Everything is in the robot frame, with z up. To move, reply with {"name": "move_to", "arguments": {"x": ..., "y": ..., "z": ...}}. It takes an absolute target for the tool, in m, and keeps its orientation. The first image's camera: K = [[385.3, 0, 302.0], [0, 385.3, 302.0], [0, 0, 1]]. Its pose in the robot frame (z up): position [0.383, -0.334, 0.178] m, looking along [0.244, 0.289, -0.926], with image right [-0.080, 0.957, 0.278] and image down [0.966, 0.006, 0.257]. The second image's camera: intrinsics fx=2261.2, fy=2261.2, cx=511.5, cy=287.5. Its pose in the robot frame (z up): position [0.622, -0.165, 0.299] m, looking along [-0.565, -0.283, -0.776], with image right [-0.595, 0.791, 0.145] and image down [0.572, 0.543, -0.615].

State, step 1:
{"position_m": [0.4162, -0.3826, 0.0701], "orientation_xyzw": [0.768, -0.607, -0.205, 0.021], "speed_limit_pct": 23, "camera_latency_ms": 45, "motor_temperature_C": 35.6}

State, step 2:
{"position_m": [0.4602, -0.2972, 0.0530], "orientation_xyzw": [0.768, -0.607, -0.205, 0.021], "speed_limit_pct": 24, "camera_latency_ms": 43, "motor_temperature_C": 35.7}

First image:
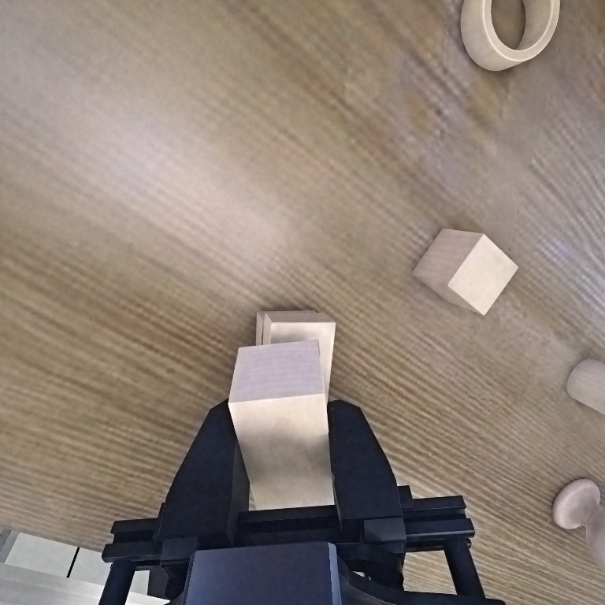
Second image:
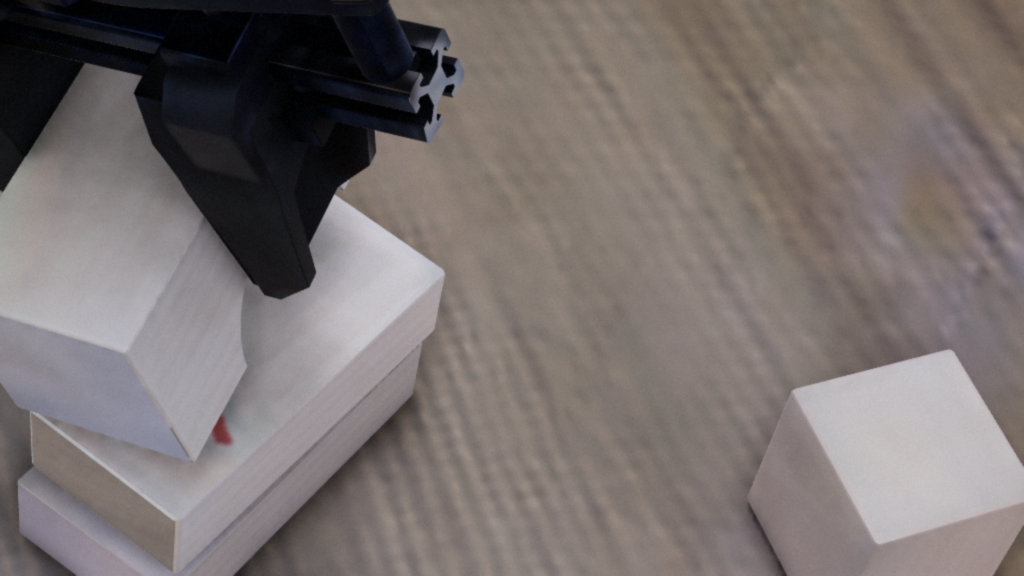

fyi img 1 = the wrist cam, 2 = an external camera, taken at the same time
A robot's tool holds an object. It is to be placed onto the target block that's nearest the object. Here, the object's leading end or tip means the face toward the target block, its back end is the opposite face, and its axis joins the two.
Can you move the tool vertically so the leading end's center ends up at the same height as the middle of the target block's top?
{"name": "move_to", "arguments": {"x": 0.4602, "y": -0.2972, "z": 0.0410}}

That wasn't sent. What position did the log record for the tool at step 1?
[0.4162, -0.3826, 0.0701]
